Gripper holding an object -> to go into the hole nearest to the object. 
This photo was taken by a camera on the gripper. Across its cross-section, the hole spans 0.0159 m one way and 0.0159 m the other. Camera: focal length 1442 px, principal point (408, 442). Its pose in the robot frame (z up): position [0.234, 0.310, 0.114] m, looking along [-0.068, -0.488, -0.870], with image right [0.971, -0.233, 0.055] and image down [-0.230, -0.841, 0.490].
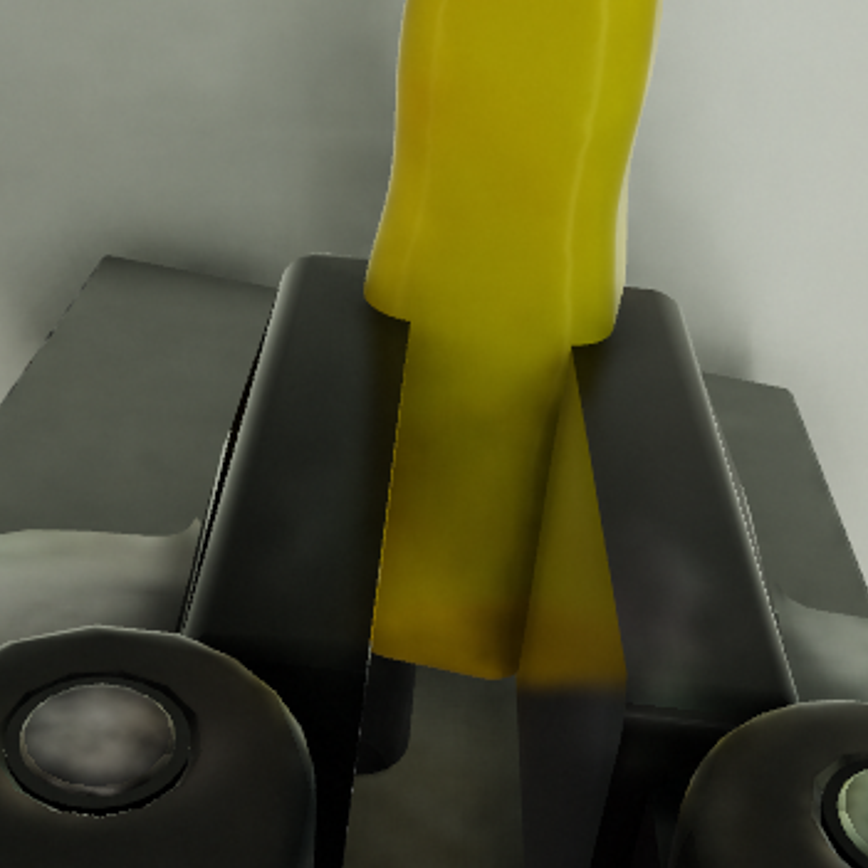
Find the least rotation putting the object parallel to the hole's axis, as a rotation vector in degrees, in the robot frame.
[1, 0, -4]
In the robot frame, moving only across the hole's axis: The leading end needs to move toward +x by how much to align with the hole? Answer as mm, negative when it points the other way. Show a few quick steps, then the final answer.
Move to the right ≈ -9.1 mm, along [0.90, -0.40, 0.16]
Move away from the viewer ≈ -1.0 mm, along [0.14, -0.06, -0.99]
x: -9.1 × 0.9 + -1.0 × 0.14 = -8.3 mm
=> -8.3
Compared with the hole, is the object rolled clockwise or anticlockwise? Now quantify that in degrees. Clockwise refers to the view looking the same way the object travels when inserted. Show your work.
Across its leading end, its midline runs from (361, 610) to (536, 649)
Matched to the hole, that would run from (358, 618) to (537, 641)
So it's rolled about 9° clockwise
=> Clockwise, 9°
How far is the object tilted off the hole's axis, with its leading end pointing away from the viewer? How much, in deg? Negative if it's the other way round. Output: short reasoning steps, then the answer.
Leading end at (447, 629)
30 mm back along its center line: (518, 145)
If it were straight, that would be at (563, 152)
The difference has a component of 0.1 px away from the viewer
At about 5.64 px/mm, that's 0.1 / 5.64 = 0.0 mm
Its back end leans asin(0.0 / 30) = 0° that way
=> 0
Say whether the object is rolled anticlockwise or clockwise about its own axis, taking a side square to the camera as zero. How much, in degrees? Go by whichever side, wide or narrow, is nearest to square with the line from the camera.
Clockwise, 6°
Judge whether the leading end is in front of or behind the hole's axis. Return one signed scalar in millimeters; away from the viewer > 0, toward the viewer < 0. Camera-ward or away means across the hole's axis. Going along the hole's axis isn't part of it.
+1.0
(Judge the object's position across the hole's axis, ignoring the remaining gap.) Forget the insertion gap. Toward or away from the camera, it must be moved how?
Toward the camera
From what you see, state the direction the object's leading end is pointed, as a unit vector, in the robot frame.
[-0.34, -0.94, 0.01]
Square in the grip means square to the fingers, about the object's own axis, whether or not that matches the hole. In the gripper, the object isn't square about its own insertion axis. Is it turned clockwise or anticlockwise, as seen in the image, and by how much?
clockwise, 10°
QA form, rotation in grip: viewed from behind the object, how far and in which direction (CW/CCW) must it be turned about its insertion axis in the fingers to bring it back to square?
10° CCW
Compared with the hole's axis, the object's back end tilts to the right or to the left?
Left
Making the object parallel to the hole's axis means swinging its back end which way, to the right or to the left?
Right
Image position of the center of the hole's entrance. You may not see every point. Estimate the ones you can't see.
(285, 674)
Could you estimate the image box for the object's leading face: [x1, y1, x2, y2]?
[337, 564, 548, 704]
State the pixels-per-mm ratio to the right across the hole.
16.3
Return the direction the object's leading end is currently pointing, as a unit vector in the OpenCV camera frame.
[-0.11, 0.88, 0.47]
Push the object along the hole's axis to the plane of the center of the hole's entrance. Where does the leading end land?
(431, 695)
